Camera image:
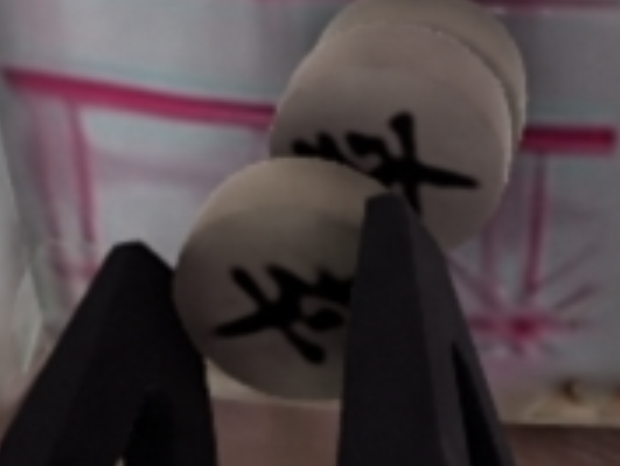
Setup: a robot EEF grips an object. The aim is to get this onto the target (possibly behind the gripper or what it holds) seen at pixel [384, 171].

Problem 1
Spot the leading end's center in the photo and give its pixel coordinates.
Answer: (310, 256)

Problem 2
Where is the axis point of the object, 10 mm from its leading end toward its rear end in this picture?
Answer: (292, 308)

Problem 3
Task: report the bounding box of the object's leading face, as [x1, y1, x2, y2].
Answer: [196, 153, 427, 348]

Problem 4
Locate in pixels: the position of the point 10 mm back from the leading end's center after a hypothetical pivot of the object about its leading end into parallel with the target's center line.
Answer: (291, 313)

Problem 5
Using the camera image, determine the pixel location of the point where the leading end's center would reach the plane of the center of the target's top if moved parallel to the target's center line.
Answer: (316, 238)

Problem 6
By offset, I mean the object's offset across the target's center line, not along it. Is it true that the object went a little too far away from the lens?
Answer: Yes

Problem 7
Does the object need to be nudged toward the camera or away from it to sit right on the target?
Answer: Toward it

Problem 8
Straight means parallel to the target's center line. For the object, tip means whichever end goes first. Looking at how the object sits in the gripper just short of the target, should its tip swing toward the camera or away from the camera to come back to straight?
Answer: Its tip should swing 4° toward the camera.

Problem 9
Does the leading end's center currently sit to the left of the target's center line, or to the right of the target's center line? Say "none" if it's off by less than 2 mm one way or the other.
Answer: Left

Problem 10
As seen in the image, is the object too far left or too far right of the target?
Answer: Too far left

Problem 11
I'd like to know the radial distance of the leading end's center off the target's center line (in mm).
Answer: 12.8 mm
